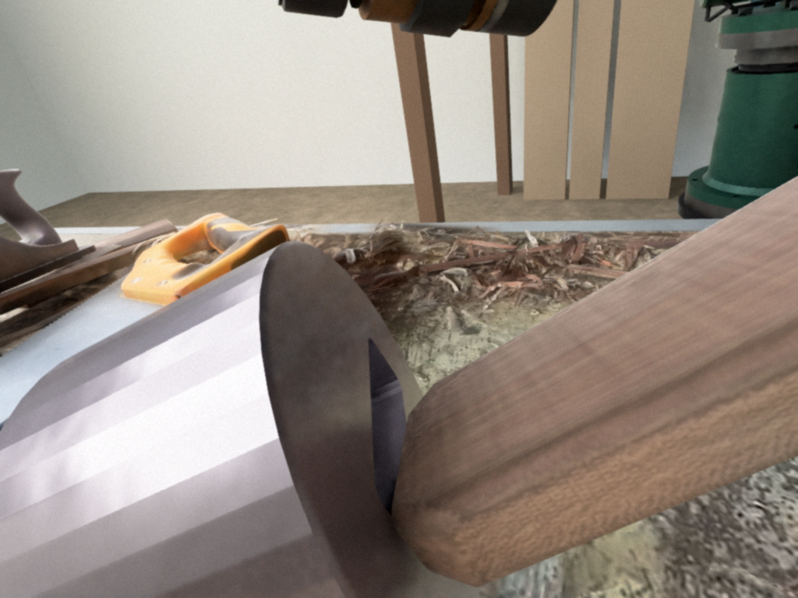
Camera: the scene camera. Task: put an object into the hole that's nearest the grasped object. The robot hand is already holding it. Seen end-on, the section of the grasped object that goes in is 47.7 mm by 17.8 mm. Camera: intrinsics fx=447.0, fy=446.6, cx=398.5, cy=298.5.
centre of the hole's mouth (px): (391, 425)
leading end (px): (419, 480)
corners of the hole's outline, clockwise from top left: (367, 333), (401, 382), (424, 553), (375, 498)
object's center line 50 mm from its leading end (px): (640, 365)
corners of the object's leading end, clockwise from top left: (408, 407), (440, 450), (436, 585), (387, 525)
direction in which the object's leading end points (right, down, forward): [-0.81, 0.53, 0.25]
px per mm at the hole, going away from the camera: 1.3
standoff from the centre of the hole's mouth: 2.1 mm
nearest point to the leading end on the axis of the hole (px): (399, 421)
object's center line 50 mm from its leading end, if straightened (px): (648, 387)
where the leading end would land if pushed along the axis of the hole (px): (410, 483)

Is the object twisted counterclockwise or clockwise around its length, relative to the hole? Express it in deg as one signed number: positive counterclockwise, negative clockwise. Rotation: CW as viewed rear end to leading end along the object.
-17

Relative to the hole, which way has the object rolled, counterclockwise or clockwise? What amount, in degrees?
clockwise, 17°

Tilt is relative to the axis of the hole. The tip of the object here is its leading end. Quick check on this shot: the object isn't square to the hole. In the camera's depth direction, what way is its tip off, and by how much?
Away from the camera, 7°

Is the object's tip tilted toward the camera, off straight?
No.

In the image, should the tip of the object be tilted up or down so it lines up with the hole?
up

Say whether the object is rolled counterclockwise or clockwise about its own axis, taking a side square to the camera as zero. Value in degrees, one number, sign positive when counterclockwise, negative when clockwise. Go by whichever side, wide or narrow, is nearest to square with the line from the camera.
32

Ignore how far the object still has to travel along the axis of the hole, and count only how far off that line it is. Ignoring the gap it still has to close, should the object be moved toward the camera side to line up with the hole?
No

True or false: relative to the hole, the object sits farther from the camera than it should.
False
